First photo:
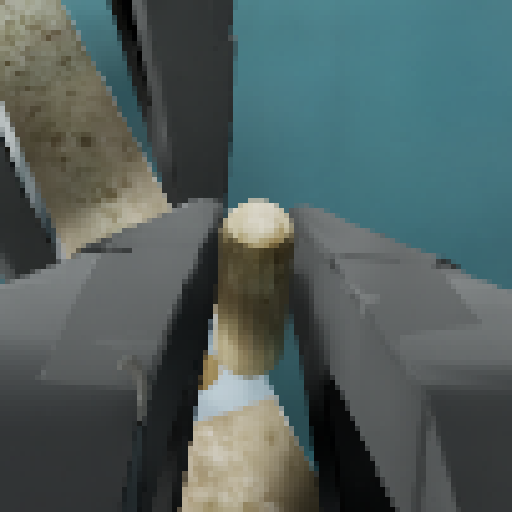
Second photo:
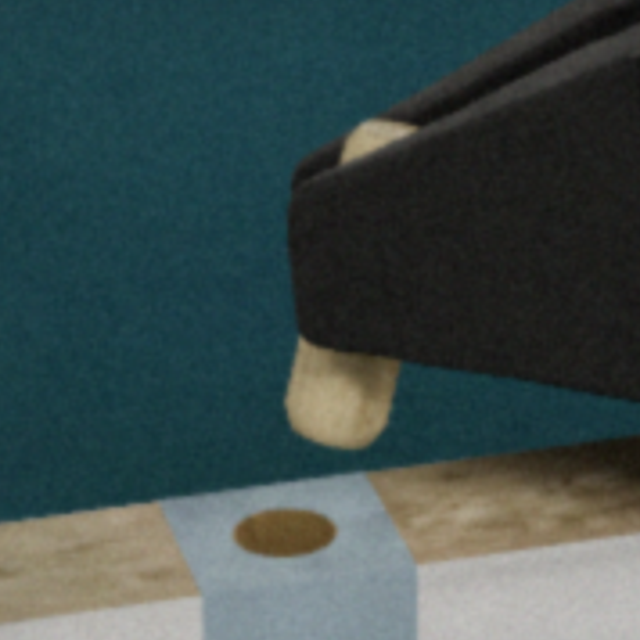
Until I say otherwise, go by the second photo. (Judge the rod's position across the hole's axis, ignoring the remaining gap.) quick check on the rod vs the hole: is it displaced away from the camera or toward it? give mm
away from the camera, 7.5 mm
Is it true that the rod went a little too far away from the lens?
Yes
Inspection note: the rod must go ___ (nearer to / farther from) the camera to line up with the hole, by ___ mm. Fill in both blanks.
Nearer to, 7.5 mm
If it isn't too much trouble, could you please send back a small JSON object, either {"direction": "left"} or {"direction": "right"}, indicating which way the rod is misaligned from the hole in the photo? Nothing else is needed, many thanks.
{"direction": "right"}
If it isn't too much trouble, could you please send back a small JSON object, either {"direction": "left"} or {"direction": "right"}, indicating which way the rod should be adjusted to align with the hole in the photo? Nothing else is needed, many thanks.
{"direction": "left"}
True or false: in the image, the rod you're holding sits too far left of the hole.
False
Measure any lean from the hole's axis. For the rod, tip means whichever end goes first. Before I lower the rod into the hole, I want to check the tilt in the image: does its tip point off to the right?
No
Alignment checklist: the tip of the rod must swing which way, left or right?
right
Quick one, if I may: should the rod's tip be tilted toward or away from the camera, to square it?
Away
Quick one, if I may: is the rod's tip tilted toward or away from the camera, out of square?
Toward
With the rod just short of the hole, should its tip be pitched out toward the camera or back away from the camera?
Back away from the camera
